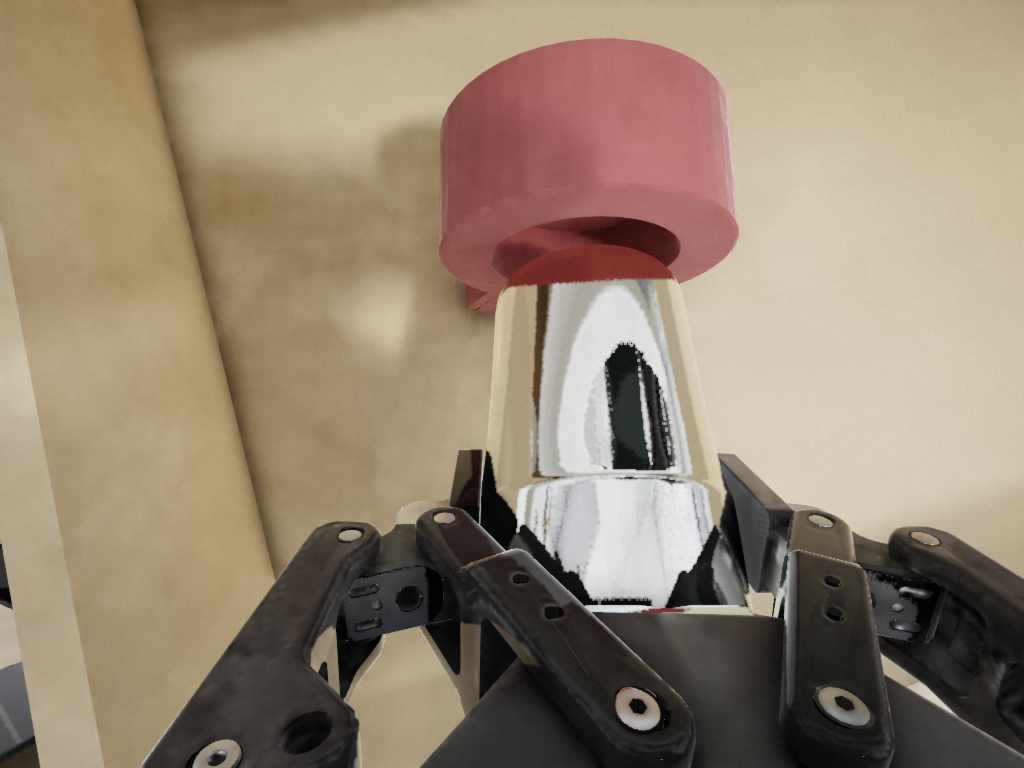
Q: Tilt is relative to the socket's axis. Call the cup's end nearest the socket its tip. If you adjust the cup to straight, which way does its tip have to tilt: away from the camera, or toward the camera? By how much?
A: Toward the camera, 15 degrees
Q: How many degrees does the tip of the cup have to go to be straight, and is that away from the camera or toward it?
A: 15°, toward the camera
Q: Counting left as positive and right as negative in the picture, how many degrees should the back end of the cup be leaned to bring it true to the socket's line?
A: 2°
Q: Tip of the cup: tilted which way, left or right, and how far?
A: 2° to the left
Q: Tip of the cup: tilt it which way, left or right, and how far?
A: 2° to the right
